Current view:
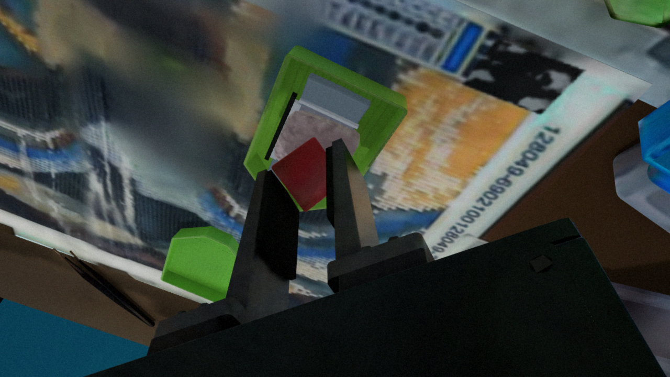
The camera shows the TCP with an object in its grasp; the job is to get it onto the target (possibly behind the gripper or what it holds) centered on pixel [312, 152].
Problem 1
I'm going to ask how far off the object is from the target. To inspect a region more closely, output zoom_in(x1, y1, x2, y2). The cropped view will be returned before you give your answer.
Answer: zoom_in(250, 70, 420, 240)
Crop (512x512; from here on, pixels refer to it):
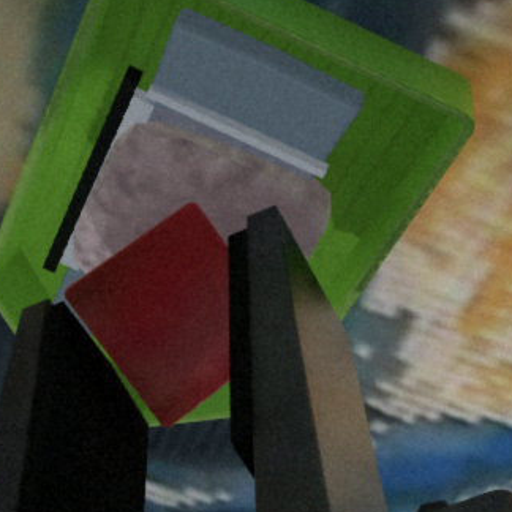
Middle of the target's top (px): (188, 249)
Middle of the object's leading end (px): (180, 315)
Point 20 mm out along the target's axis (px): (147, 359)
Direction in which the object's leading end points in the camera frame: [0.10, -0.40, 0.91]
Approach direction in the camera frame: [0.24, -0.76, 0.60]
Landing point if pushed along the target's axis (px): (202, 253)
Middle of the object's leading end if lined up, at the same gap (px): (165, 310)
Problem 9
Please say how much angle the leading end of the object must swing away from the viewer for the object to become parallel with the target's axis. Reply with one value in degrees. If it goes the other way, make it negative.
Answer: -29
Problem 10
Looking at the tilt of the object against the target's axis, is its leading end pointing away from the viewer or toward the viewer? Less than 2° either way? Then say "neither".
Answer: Away
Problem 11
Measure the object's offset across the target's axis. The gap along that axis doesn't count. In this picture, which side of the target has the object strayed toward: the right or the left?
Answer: It has strayed toward the right.
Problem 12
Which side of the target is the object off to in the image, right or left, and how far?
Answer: Right, 2.1 mm
